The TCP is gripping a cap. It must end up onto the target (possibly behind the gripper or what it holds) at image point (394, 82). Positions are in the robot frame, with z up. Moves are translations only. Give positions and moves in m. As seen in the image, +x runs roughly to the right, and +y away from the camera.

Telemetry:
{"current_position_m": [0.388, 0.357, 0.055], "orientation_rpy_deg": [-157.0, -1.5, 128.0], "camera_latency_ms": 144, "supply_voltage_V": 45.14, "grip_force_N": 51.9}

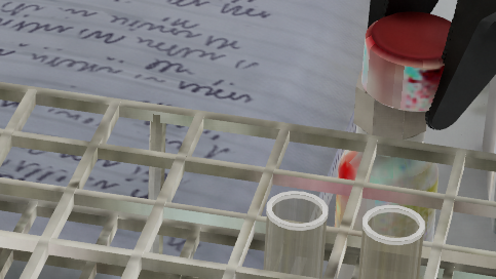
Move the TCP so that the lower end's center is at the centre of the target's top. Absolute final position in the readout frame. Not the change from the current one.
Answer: [0.384, 0.366, 0.050]

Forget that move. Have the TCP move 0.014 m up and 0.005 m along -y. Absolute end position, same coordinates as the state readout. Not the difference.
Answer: [0.388, 0.352, 0.069]
